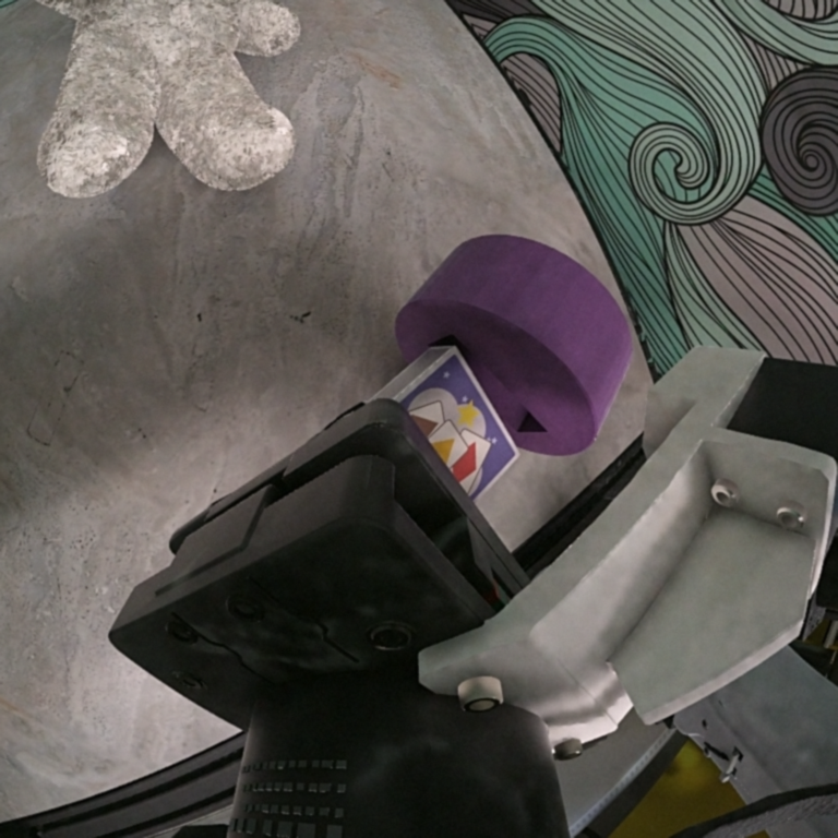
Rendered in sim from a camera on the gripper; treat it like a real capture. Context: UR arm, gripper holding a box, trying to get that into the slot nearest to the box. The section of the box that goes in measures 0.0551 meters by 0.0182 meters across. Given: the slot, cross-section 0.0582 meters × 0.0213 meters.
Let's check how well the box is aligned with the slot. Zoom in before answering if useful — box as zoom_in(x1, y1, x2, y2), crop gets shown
zoom_in(380, 270, 620, 510)
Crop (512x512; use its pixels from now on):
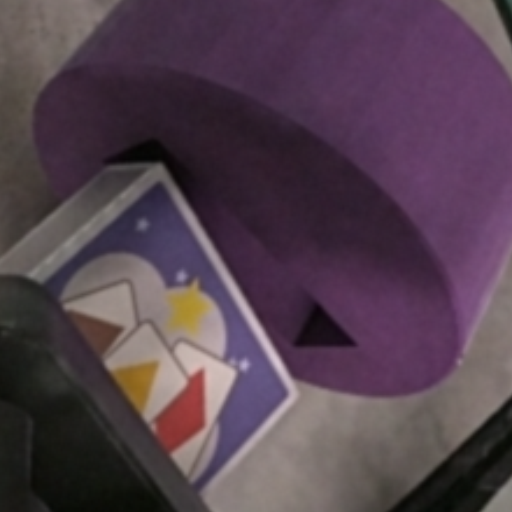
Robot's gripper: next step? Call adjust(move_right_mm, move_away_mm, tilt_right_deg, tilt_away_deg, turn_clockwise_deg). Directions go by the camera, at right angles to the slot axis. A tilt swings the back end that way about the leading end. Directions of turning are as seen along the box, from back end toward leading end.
adjust(0.6, 0.1, 11, 2, -9)
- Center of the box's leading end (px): [210, 280]
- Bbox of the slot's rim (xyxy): [100, 136, 359, 347]
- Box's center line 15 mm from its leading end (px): [156, 332]
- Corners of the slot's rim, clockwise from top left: [100, 160], [154, 136], [359, 346], [293, 347]
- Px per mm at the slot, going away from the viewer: 2.2
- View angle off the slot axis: 64.5°
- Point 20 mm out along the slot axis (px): [177, 335]
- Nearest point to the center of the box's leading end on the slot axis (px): [213, 282]
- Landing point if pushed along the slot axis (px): [230, 251]
